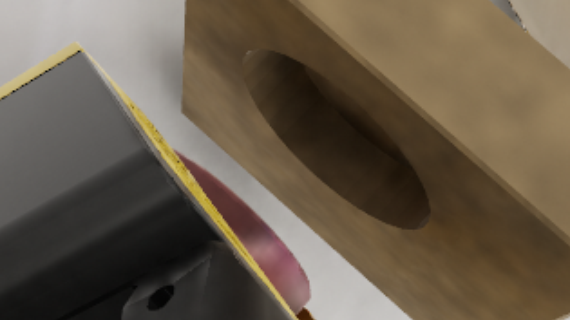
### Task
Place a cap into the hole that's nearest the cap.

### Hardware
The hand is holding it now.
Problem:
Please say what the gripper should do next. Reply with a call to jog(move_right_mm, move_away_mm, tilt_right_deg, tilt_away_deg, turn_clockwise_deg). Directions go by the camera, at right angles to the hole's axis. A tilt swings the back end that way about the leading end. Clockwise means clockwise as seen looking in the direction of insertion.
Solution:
jog(3.0, -5.2, -1, -1, 0)
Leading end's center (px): (230, 219)
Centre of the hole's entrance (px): (333, 142)
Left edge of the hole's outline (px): (243, 57)
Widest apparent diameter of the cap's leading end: 225 px
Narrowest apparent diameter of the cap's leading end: 45 px
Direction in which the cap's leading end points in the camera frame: [0.66, -0.71, 0.23]
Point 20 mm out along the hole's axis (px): (238, 242)
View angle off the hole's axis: 71 degrees
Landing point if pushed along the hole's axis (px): (310, 136)
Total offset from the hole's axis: 6.0 mm
